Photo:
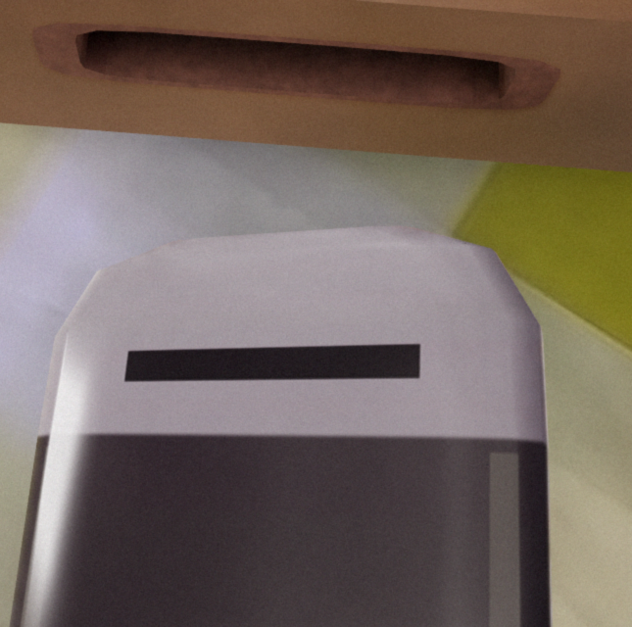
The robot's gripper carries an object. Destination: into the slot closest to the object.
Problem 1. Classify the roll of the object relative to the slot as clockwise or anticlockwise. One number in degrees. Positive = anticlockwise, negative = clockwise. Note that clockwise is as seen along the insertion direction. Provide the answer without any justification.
21

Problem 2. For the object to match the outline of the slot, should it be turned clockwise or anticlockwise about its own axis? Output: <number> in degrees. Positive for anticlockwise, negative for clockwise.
-21

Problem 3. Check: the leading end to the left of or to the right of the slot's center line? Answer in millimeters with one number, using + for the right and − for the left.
0.5

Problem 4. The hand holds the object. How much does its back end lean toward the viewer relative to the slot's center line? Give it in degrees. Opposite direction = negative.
1

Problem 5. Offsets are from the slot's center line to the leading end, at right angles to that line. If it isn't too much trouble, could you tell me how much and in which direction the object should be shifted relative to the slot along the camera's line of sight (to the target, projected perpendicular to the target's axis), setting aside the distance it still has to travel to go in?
5.0 mm away from the camera

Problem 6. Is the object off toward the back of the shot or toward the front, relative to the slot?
Toward the front

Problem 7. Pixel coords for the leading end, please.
[289, 243]

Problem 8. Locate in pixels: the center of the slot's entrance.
[293, 68]

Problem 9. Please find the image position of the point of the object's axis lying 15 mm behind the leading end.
[274, 457]

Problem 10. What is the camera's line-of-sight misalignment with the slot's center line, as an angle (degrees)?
58

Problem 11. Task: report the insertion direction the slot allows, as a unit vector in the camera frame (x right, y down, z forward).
[0.08, -0.95, 0.30]

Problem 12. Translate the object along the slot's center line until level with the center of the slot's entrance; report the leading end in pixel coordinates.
[302, 32]

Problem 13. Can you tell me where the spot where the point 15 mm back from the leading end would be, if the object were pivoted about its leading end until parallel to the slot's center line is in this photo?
[276, 459]
